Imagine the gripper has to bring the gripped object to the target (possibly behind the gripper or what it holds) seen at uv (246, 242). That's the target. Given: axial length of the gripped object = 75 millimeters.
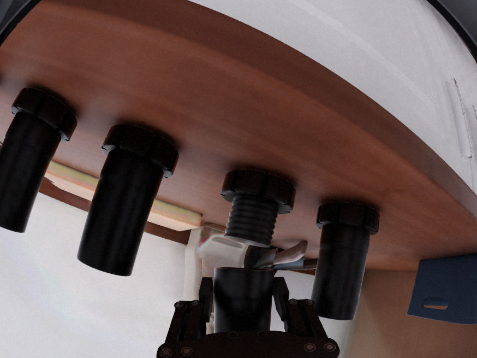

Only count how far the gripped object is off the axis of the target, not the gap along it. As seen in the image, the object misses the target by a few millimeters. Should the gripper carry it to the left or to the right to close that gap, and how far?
To the left, 3.0 mm
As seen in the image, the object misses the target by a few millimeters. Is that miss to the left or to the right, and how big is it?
To the right, 3.0 mm
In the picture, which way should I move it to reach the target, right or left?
left
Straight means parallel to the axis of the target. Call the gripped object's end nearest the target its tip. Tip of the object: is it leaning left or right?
Left.
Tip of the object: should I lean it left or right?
Right.
